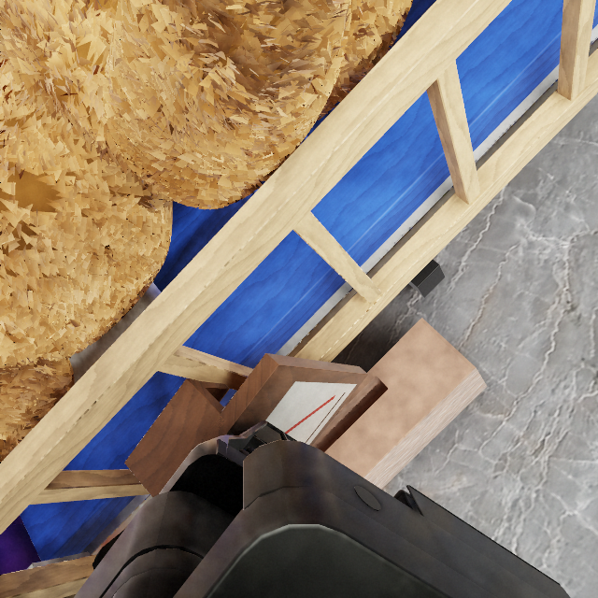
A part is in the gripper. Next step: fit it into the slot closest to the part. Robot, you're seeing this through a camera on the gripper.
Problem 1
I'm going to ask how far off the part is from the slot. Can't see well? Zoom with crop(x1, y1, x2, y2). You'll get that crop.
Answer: crop(200, 340, 450, 590)
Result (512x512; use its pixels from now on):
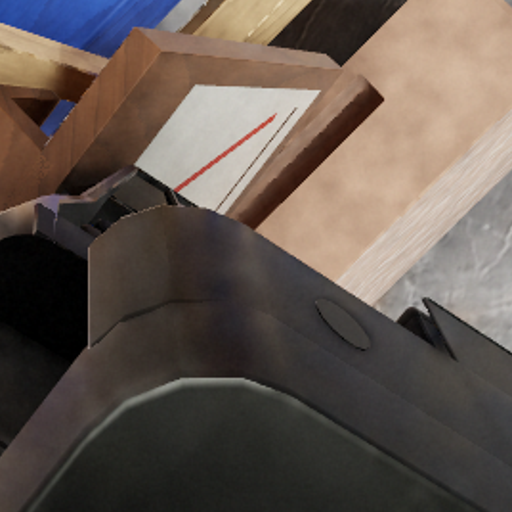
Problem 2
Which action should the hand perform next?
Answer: Tilt the part's tail end 6 degrees toward the top of the picture, pivoting on its leading end. Roll it 6 degrees clockwise, as seen from its tail end. Move the part 2 mm toward the bottom of the picture and 2 mm to the near side. Then push it straight in.
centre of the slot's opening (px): (243, 215)
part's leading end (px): (224, 202)
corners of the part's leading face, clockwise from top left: (324, 54), (343, 71), (127, 347), (110, 328)
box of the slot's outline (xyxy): [106, 72, 385, 356]
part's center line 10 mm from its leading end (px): (204, 207)
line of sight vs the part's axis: 22 degrees
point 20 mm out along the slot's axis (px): (205, 212)
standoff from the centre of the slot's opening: 6 mm
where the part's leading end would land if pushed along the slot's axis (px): (234, 203)
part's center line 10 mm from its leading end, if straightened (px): (205, 200)
